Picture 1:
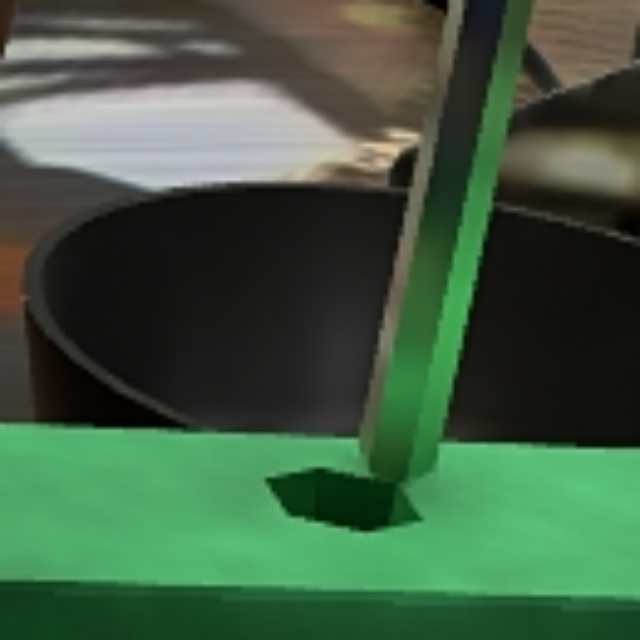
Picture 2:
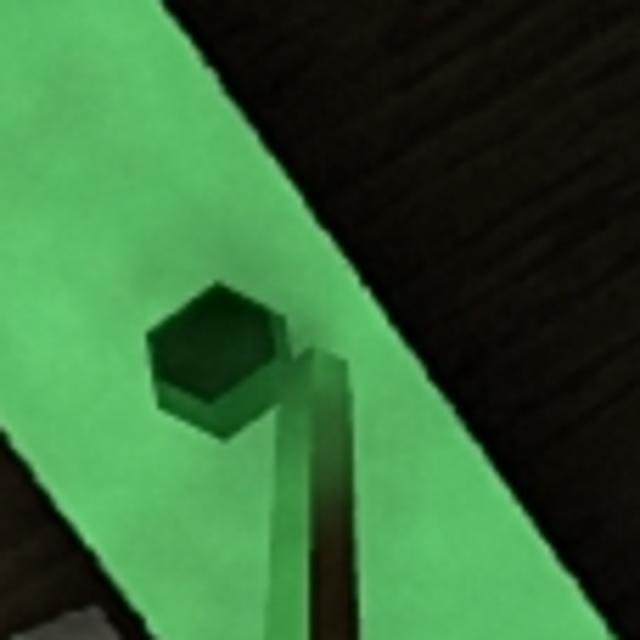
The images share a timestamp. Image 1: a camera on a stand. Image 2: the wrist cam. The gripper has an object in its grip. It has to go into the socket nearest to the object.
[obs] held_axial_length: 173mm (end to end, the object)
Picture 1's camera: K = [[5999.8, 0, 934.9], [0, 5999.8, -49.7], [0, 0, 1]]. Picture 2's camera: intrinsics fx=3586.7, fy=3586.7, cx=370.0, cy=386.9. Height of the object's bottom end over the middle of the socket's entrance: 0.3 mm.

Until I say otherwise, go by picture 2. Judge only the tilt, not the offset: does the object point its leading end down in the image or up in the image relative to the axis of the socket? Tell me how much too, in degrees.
1° up
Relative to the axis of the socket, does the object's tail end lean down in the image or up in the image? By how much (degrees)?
1° down
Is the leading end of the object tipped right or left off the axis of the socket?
right
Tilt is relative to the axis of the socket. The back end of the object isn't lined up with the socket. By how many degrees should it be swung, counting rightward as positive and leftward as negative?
+4°
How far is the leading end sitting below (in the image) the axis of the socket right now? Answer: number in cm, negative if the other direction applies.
0.12
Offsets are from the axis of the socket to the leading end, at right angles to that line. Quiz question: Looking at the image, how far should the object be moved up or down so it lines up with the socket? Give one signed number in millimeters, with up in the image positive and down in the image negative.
+1.2 mm
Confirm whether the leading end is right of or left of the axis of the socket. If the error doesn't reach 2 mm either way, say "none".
right
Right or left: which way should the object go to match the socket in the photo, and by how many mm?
Left, 5.4 mm
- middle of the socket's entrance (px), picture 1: (343, 499)
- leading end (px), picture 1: (393, 470)
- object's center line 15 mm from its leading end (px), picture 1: (439, 231)
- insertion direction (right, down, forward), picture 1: [-0.19, 0.94, 0.27]
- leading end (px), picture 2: (315, 381)
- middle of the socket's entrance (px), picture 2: (221, 362)
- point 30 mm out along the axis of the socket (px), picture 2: (265, 456)
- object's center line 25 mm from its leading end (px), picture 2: (333, 470)
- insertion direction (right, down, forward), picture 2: [-0.11, -0.16, 0.98]
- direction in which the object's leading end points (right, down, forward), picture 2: [-0.05, -0.18, 0.98]
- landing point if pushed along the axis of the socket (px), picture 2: (314, 380)
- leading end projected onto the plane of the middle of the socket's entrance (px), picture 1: (392, 475)
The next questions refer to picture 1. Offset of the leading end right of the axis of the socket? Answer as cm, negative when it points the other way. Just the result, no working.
0.25
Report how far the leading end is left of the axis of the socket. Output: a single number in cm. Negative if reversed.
-0.25
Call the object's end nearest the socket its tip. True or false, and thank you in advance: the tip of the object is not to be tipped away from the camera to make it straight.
True
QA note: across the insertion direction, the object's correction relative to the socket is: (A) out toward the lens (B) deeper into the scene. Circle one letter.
A
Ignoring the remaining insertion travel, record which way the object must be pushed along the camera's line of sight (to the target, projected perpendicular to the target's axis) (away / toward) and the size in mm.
Toward, 5.0 mm
